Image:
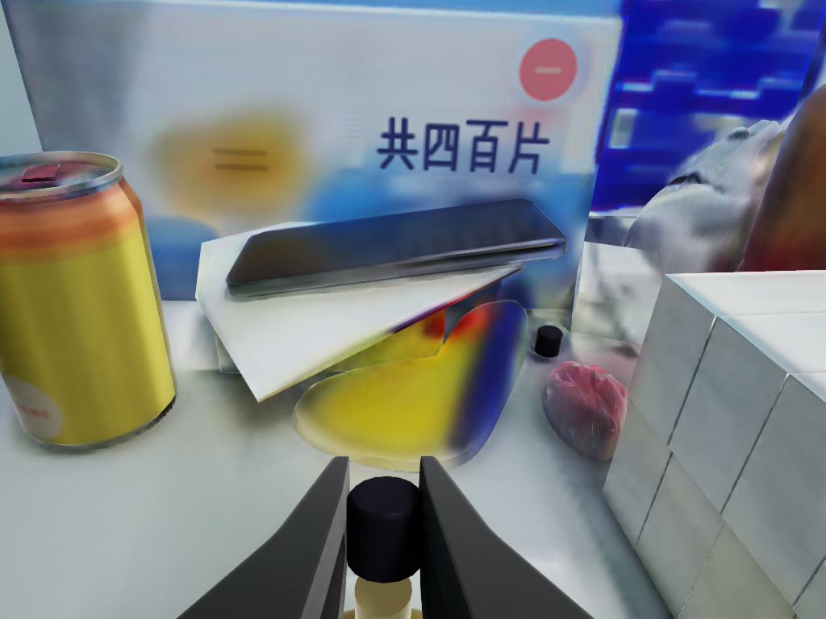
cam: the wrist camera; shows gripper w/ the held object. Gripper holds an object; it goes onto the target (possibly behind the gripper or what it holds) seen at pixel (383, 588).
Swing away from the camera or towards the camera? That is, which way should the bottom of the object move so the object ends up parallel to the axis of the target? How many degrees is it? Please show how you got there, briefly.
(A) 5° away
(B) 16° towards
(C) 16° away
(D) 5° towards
If it were straight, the object would be seen about 37° from end-on
It's seen about 53° from end-on
Its top leans 53 - 37 = 16° away from the camera, so its bottom points towards the camera
=> C

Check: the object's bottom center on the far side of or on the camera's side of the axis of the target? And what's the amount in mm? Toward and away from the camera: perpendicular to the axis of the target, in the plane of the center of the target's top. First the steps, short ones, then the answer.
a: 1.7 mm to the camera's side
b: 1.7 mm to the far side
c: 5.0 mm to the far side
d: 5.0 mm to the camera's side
Bottom at [385, 558], target at [383, 588]
Gap along the axis ≈ 7.0 mm
Pushed straight on, it lands at [384, 580]
Its miss has a component of 7.7 px away from the camera
Scale that way ≈ 4.59 px/mm
Offset = 7.7 / 4.59 = 1.7 mm
=> b

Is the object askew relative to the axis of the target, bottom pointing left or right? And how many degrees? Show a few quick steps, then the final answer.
Bottom at [385, 558]
10 mm back along its center line: [385, 512]
If it were straight, that would be at [385, 523]
The difference has a component of 0.4 px left
At about 5.28 px/mm, that's 0.4 / 5.28 = 0.1 mm
Its top leans asin(0.1 / 10) = 1° that way, so its bottom points right
=> right, 1°
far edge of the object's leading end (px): [385, 534]
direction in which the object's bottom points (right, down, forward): [-0.03, 0.98, 0.22]
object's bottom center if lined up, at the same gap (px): [383, 565]
